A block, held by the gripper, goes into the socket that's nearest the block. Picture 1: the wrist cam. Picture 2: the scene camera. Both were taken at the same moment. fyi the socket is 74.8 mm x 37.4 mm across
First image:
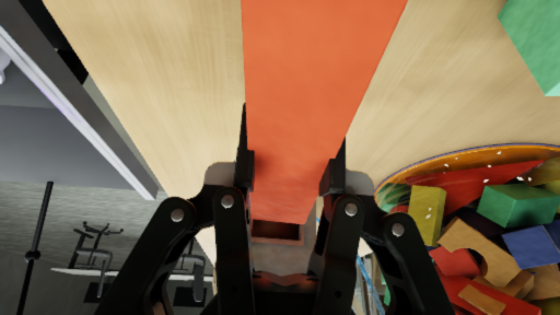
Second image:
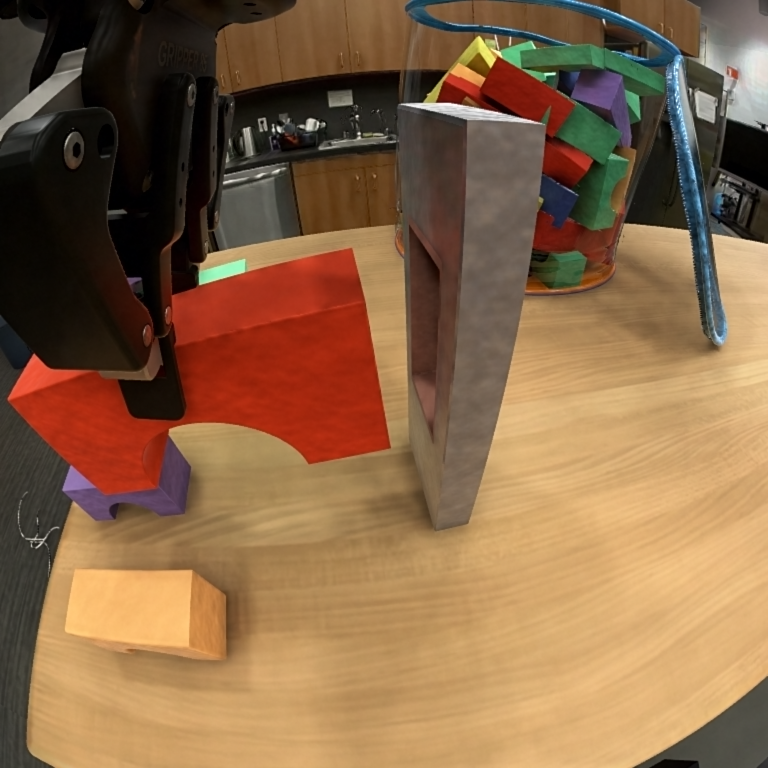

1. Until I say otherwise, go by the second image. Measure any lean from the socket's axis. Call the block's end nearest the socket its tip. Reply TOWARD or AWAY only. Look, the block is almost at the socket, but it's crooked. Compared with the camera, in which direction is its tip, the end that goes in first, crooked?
TOWARD

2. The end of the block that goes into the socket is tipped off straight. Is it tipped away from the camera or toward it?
toward

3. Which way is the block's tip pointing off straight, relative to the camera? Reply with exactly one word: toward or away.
toward

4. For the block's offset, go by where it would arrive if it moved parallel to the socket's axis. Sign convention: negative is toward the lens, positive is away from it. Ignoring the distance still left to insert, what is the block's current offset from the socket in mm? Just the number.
4

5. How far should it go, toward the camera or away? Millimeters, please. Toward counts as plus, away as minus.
+4 mm

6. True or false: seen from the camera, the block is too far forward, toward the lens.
False

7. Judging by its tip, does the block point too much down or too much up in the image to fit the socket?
up

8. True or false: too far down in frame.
True
